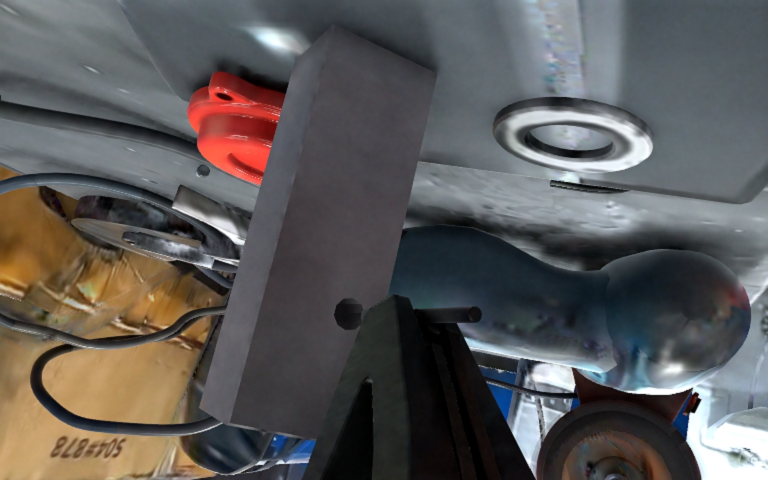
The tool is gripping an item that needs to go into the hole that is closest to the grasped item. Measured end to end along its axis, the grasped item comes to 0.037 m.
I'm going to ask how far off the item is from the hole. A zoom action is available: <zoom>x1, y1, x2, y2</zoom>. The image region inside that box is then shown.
<zoom>230, 180, 450, 400</zoom>
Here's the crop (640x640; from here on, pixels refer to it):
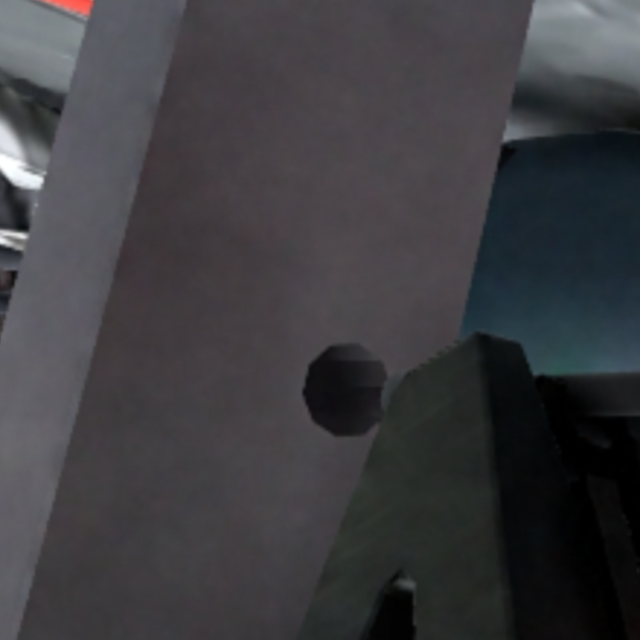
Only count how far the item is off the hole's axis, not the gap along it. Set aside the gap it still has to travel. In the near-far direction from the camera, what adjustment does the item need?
Move it farther from the camera.
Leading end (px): (405, 398)
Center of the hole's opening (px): (347, 390)
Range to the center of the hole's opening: 15.3 cm
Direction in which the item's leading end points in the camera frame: [-0.46, 0.11, 0.88]
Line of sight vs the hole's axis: 24°
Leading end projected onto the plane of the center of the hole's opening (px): (301, 396)
